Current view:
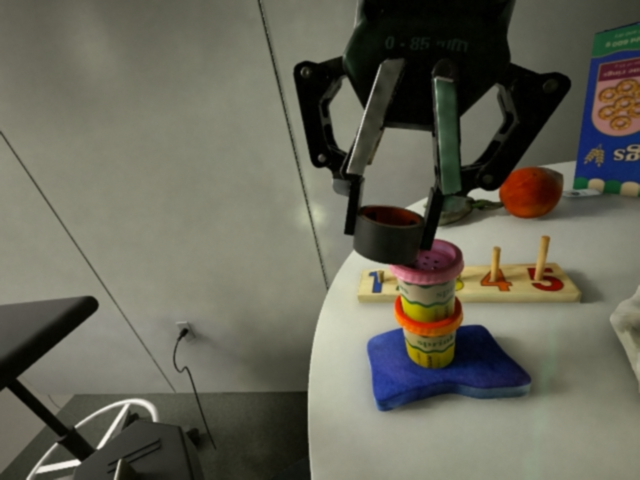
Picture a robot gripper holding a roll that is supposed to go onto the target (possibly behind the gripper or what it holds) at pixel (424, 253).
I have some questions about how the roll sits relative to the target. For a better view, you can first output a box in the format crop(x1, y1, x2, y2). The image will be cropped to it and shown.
crop(250, 110, 510, 370)
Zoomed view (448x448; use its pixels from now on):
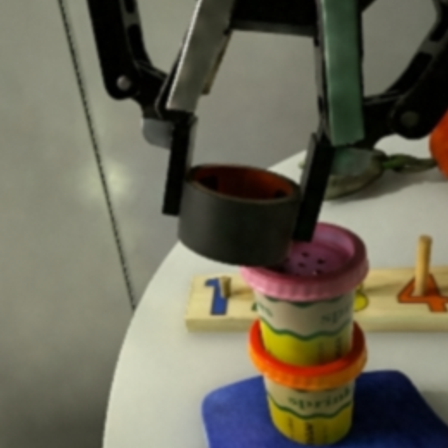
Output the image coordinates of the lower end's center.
[231, 239]
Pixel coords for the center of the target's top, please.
[300, 247]
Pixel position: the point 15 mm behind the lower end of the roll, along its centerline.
[238, 206]
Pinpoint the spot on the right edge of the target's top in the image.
[366, 243]
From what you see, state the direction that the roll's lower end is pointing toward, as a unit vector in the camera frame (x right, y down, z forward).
[-0.07, 0.90, 0.42]
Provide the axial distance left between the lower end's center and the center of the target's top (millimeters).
10.4
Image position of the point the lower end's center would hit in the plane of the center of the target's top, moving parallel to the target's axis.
[234, 260]
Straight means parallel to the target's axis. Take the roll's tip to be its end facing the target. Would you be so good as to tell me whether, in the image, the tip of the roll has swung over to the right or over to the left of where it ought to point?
It has swung 15° over to the left.
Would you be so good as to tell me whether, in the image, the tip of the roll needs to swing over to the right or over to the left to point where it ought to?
It needs to swing 15° over to the right.
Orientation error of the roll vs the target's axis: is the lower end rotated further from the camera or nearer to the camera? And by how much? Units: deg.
5° nearer
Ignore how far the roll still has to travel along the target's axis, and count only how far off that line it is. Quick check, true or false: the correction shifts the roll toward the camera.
False
